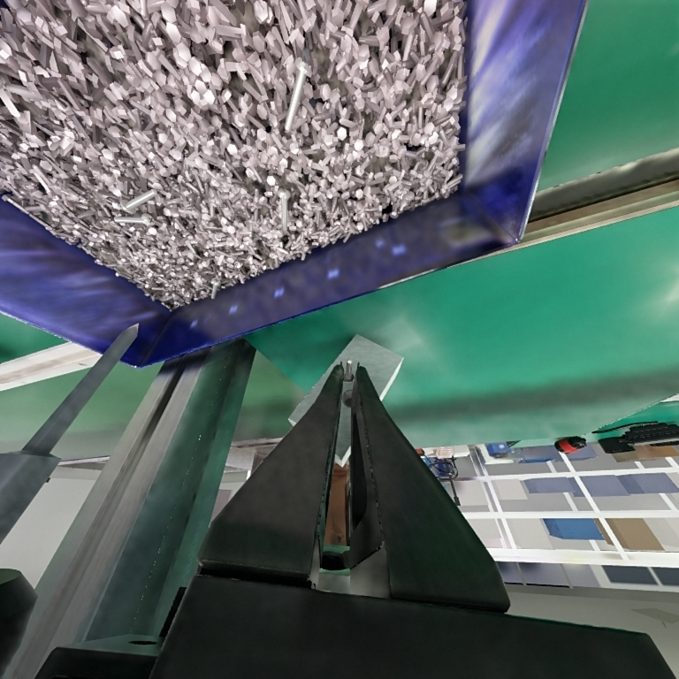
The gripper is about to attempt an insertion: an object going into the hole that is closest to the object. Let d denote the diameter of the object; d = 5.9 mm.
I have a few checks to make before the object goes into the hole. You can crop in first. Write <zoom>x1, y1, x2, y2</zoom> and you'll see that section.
<zoom>290, 340, 390, 440</zoom>
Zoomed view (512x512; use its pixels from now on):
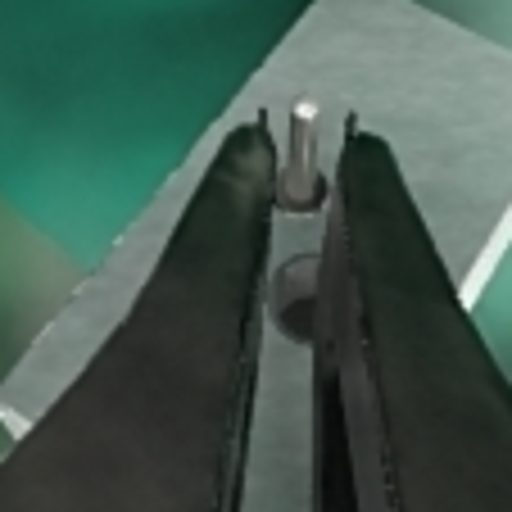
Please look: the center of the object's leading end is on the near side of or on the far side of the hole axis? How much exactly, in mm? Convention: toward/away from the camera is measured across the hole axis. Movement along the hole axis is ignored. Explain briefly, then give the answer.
Leading end at [299, 198], hole at [315, 298]
Gap along the axis ≈ 22.0 mm
Pushed straight in, it lands at [297, 281]
Its miss has a component of 15.1 px to the far side
Scale that way ≈ 7.94 px/mm
Offset = 15.1 / 7.94 = 1.9 mm
So: 1.9 mm to the far side
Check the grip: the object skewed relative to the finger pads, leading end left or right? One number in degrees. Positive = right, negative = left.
+2
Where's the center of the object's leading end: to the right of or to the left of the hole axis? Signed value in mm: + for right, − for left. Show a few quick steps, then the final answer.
Leading end at [299, 198], hole at [315, 298]
Gap along the axis ≈ 22.0 mm
Pushed straight in, it lands at [297, 281]
Its miss has a component of 19.0 px left
Scale that way ≈ 8.3 px/mm
Offset = 19.0 / 8.3 = 2.3 mm
So: -2.3
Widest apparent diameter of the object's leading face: 57 px
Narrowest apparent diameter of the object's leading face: 51 px
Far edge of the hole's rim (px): [317, 257]
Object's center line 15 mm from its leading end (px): [303, 125]
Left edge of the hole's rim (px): [272, 295]
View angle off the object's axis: 27°
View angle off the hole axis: 22°
